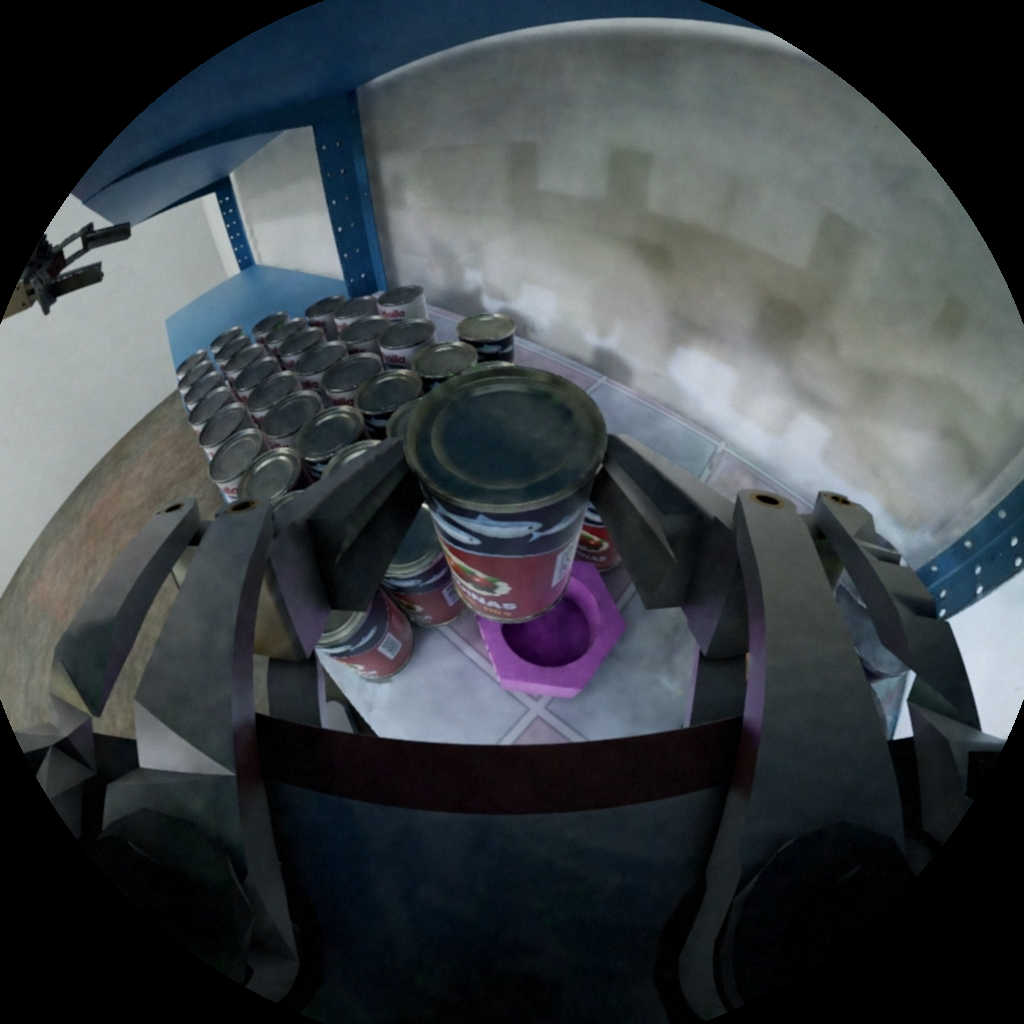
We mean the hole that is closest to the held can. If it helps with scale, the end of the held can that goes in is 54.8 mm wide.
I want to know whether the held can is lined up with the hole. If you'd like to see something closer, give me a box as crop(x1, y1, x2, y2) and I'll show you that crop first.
crop(290, 350, 710, 770)
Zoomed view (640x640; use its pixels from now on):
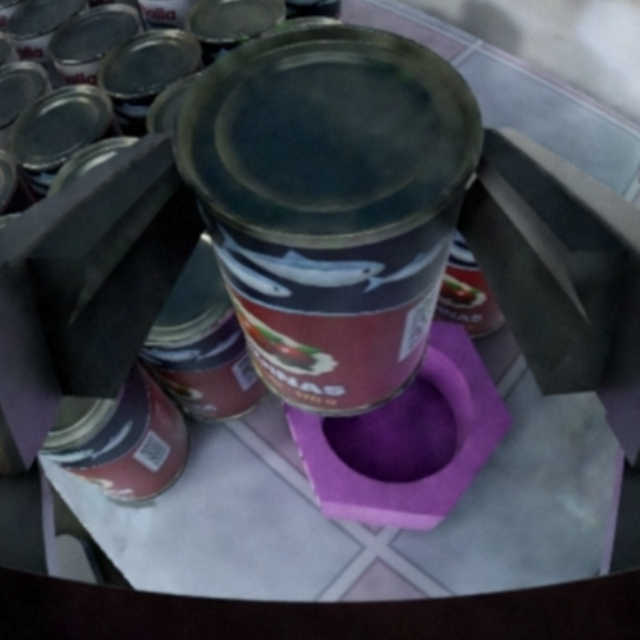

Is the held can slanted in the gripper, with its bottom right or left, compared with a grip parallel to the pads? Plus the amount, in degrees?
Right, 1 deg

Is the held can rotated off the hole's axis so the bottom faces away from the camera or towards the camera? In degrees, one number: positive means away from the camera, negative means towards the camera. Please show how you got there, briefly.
If it were straight, the held can would be seen about 26° from end-on
It's seen about 25° from end-on
Its rear end leans 26 - 25 = 1° towards the camera, so its bottom points away from the camera
=> +1

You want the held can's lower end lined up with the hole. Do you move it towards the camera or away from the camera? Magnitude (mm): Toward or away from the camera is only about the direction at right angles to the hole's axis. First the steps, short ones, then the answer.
Bottom at (337, 329), hole at (396, 407)
Gap along the axis ≈ 49.1 mm
Pushed straight in, it lands at (339, 386)
Its miss has a component of 15.8 px away from the camera
Scale that way ≈ 2.5 px/mm
Offset = 15.8 / 2.5 = 6.3 mm
=> Towards, 6.3 mm

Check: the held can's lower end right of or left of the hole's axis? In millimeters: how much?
Left, 22.1 mm

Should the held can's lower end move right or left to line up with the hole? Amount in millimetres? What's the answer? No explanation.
Right, 22.1 mm
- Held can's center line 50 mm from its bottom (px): (333, 233)
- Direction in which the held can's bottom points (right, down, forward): [0.02, 0.56, 0.83]
